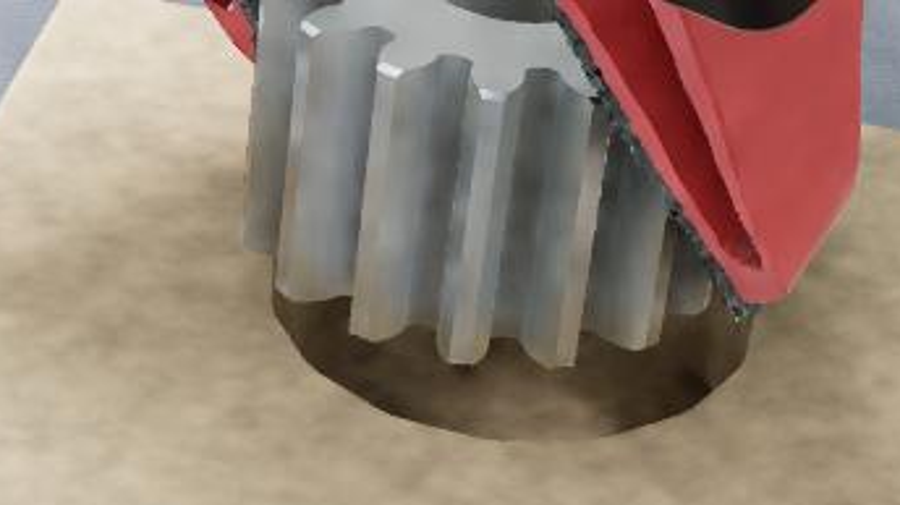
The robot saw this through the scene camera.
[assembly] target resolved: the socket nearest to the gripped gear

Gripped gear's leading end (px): (479, 240)
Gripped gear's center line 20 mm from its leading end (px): (507, 35)
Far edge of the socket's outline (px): (525, 159)
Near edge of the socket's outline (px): (499, 441)
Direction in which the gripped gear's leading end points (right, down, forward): [-0.12, 0.82, 0.55]
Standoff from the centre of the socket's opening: 4.4 mm
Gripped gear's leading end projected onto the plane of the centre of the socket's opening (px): (475, 281)
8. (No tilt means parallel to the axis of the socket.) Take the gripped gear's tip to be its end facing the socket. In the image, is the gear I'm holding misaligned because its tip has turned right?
No
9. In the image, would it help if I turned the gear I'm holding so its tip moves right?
Yes
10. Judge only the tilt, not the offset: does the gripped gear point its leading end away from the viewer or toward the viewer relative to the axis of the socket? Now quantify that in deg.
Toward, 4°
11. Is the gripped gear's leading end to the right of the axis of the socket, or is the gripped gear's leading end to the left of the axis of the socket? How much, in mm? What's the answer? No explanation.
Left, 3.3 mm
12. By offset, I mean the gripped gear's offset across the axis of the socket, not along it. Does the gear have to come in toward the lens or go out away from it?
in
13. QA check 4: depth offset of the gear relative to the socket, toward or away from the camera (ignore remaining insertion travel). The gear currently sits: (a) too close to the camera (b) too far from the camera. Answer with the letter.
b
